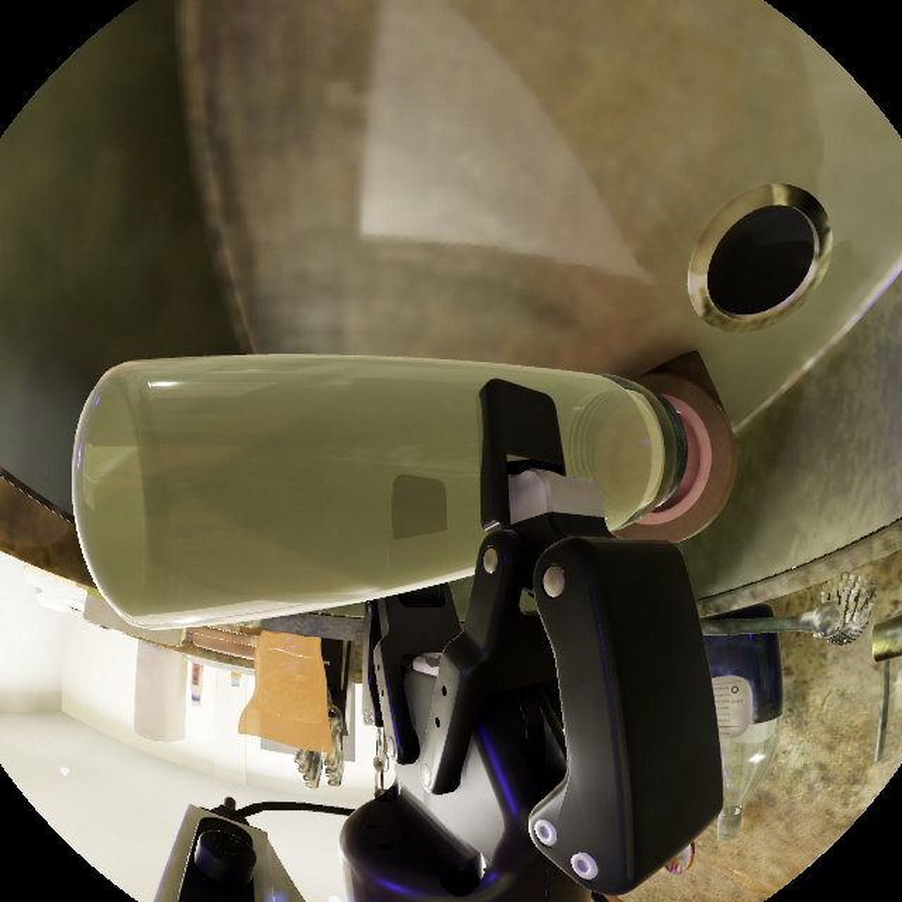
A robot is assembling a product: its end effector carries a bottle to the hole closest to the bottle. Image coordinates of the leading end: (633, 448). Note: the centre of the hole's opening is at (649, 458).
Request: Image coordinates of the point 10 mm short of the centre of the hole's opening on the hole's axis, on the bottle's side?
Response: (643, 456)
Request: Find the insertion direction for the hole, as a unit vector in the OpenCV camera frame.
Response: [0.78, 0.11, 0.61]
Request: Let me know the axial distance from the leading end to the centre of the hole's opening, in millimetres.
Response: 36.9 mm
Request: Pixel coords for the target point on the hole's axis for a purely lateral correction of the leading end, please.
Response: (623, 450)
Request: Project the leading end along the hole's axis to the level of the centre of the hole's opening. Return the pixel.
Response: (658, 456)
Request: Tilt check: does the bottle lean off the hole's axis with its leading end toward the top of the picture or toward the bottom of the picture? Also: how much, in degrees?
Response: up, 12°
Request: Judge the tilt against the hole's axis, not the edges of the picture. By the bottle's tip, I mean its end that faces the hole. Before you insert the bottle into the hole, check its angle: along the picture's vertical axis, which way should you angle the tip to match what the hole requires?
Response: Down
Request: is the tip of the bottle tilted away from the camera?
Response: no
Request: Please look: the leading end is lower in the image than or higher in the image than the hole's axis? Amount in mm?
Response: higher, 2.4 mm
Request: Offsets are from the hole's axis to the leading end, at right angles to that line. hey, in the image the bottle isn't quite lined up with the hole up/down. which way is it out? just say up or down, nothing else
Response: up
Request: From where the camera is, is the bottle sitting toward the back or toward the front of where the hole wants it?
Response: front
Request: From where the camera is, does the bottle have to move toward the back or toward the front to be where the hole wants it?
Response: back
